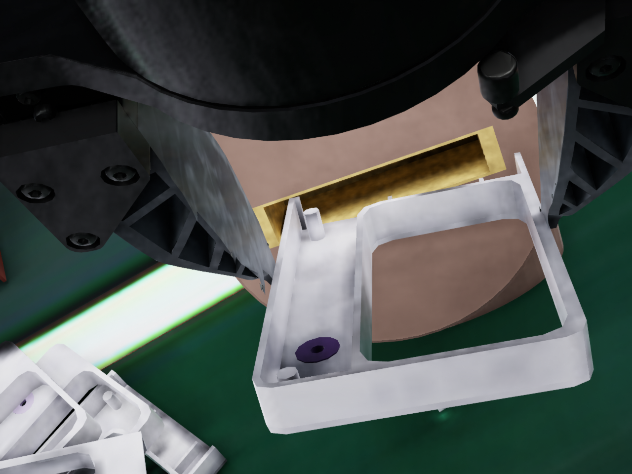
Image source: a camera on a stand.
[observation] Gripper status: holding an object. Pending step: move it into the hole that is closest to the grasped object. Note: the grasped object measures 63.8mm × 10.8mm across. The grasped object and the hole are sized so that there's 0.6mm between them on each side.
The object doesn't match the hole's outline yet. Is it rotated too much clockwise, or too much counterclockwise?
It's rotated too much clockwise.

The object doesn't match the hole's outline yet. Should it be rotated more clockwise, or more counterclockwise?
It should be rotated more counterclockwise.

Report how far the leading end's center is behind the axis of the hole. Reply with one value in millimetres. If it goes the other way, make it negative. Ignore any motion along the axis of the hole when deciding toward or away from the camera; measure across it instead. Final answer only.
-3

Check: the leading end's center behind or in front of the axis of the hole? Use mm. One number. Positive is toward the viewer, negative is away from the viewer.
+3

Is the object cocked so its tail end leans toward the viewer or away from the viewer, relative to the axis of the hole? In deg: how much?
Away, 1°

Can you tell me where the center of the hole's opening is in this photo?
[375, 189]

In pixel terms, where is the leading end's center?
[406, 193]

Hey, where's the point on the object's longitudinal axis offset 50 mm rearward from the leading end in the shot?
[412, 276]

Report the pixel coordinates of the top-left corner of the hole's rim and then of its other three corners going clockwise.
[263, 207], [477, 133], [490, 171], [278, 242]

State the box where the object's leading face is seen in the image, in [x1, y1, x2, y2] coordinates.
[289, 152, 525, 233]

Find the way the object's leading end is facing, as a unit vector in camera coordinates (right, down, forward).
[0.05, -0.42, 0.91]

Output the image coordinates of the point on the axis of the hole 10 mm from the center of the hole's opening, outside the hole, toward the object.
[375, 202]

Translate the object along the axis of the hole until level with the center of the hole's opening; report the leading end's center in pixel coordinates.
[404, 176]

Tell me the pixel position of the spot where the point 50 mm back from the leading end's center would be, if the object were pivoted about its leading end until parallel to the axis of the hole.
[416, 272]

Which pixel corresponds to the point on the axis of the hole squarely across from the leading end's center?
[376, 207]

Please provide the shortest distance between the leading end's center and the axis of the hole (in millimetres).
9 mm
